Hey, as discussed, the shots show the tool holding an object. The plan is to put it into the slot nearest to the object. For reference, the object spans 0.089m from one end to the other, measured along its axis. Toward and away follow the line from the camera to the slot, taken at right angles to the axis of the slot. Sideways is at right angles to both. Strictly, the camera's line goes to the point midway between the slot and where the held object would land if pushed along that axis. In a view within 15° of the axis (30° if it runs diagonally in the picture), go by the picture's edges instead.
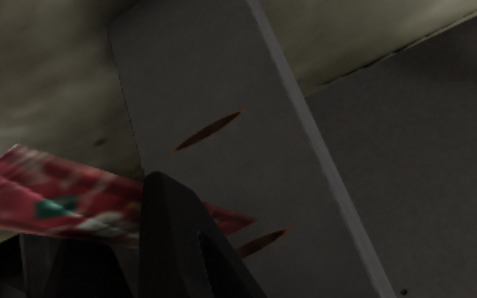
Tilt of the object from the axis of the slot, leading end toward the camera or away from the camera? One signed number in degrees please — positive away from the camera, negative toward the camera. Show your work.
Leading end at [222, 238]
50 mm back along its center line: [111, 214]
If it were straight, that would be at [114, 169]
The difference has a component of 18.7 px toward the camera
At about 3.4 px/mm, that's 18.7 / 3.4 = 5.5 mm
Its back end leans asin(5.5 / 50) = 6° that way, so its leading end points away from the camera
Final answer: +6
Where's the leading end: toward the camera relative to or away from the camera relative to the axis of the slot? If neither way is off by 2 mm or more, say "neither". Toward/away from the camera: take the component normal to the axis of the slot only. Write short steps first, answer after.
Leading end at [222, 238], slot at [247, 249]
Gap along the axis ≈ 10.1 mm
Pushed straight in, it lands at [239, 248]
Its miss has a component of 7.5 px away from the camera
Scale that way ≈ 2.99 px/mm
Offset = 7.5 / 2.99 = 2.5 mm
Final answer: Away
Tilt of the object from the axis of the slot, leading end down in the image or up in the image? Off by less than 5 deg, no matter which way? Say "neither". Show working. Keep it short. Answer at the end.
Leading end at [222, 238]
50 mm back along its center line: [111, 214]
If it were straight, that would be at [114, 169]
The difference has a component of 38.7 px down in the image
At about 4.71 px/mm, that's 38.7 / 4.71 = 8.2 mm
Its back end leans asin(8.2 / 50) = 9° that way, so its leading end points up in the image
Final answer: Up
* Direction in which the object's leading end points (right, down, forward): [0.51, 0.18, 0.84]
